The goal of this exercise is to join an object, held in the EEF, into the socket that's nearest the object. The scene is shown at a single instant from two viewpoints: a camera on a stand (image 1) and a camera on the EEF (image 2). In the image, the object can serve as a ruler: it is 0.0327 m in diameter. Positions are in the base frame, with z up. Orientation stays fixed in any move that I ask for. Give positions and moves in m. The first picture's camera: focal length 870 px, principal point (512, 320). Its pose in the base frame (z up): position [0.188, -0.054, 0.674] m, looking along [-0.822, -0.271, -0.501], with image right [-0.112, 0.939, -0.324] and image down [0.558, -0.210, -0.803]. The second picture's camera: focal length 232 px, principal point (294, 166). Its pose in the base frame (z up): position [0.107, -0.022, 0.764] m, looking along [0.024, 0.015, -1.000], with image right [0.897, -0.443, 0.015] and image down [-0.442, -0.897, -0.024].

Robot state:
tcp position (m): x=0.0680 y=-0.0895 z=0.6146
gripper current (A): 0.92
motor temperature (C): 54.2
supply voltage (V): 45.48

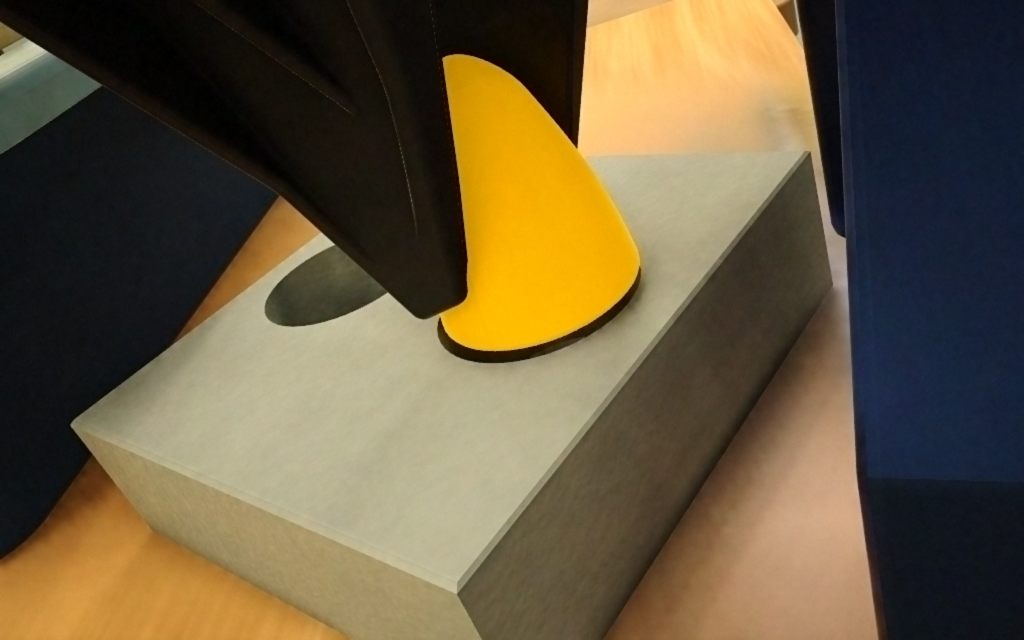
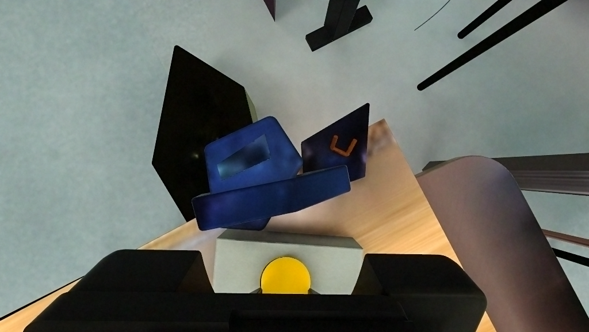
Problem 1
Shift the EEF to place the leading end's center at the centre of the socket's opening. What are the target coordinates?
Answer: x=0.0669 y=-0.0908 z=0.6131
